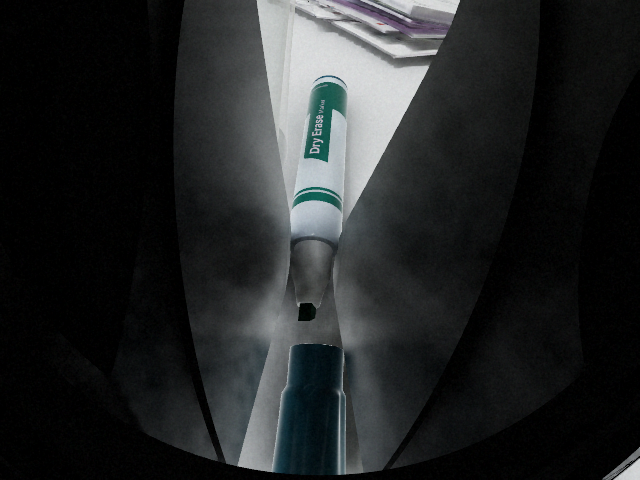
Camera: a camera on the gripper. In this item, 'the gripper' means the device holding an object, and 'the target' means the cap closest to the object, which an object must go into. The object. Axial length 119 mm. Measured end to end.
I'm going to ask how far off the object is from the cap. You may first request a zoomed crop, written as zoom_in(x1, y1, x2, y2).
zoom_in(220, 230, 410, 420)
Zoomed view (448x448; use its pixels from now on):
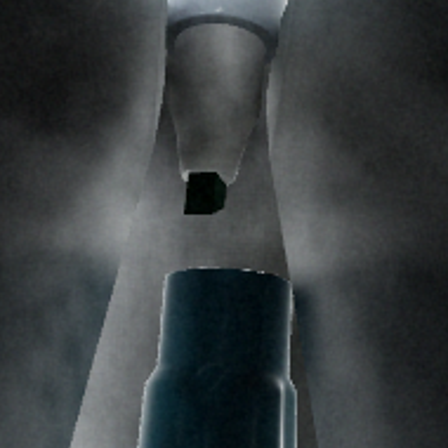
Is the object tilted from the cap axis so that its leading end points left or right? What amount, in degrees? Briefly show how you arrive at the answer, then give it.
Leading end at (202, 218)
20 mm back along its center line: (216, 66)
If it were straight, that would be at (214, 66)
The difference has a component of 2.1 px right
At about 7.91 px/mm, that's 2.1 / 7.91 = 0.3 mm
Its back end leans asin(0.3 / 20) = 1° that way, so its leading end points left
Final answer: 1° left
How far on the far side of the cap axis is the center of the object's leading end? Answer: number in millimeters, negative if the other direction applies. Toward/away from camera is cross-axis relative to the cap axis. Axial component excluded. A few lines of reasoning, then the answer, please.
Leading end at (202, 218), cap at (228, 281)
Gap along the axis ≈ 7.2 mm
Pushed straight in, it lands at (197, 279)
Its miss has a component of 0.5 px farther from the camera
Scale that way ≈ 1.81 px/mm
Offset = 0.5 / 1.81 = 0.3 mm
Final answer: +0.3
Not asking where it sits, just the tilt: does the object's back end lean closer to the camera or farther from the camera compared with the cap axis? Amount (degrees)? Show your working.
Leading end at (202, 218)
20 mm back along its center line: (216, 66)
If it were straight, that would be at (214, 66)
The difference has a component of 0.0 px farther from the camera
At about 3.84 px/mm, that's 0.0 / 3.84 = 0.0 mm
Its back end leans asin(0.0 / 20) = 0° that way
Final answer: 0°
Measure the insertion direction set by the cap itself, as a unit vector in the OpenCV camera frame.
[-0.06, 0.84, -0.54]
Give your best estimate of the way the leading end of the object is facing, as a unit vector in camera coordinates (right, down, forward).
[-0.07, 0.84, -0.54]
